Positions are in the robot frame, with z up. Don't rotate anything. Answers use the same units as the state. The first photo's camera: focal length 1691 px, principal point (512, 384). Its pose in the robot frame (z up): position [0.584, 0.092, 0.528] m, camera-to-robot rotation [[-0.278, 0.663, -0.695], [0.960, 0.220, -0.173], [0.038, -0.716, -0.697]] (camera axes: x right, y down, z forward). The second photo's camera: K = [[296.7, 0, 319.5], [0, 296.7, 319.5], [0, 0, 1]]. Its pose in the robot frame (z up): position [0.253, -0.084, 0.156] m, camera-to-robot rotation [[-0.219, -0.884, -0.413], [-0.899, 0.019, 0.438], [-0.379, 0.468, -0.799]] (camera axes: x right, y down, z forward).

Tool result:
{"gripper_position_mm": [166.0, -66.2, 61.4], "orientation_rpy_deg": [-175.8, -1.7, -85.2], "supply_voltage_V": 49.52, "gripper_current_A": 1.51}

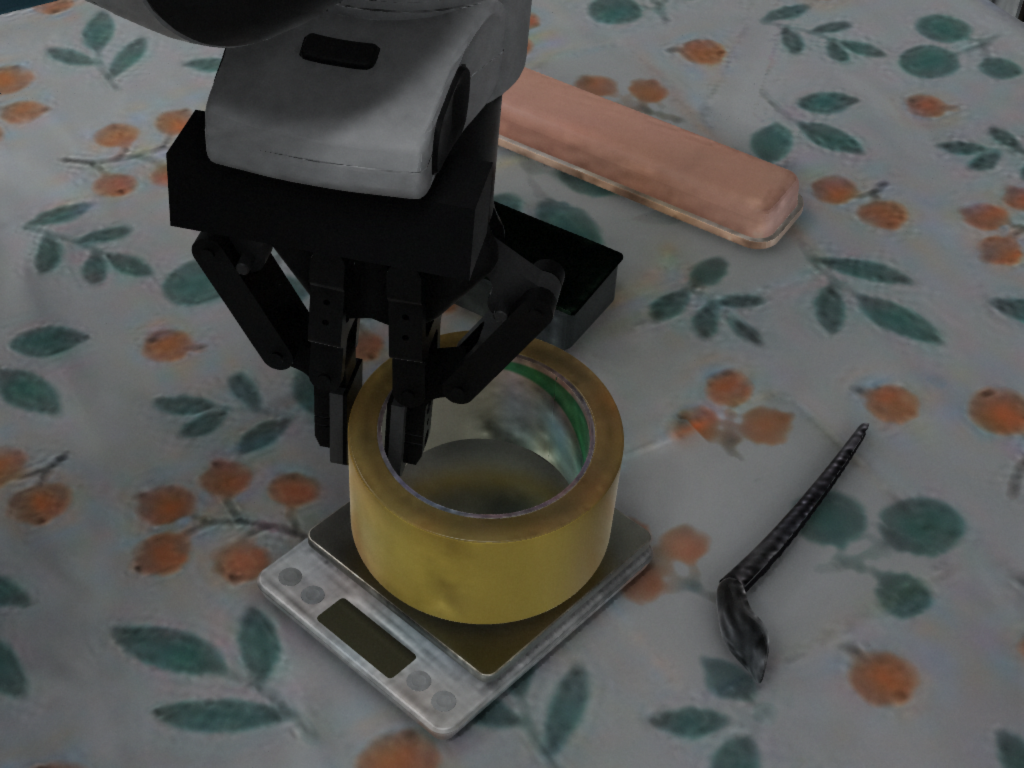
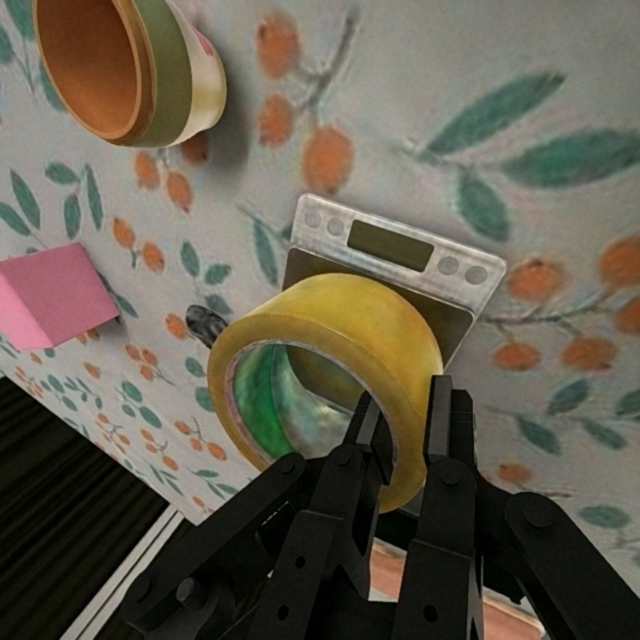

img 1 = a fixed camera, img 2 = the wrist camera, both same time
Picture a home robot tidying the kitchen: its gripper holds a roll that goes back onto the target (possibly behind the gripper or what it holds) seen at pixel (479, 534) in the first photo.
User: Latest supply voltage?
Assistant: 49.52 V
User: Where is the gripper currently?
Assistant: [166.0, -66.2, 61.4]
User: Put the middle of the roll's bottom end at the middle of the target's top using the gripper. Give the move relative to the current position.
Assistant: [0.5, -0.1, -11.3]
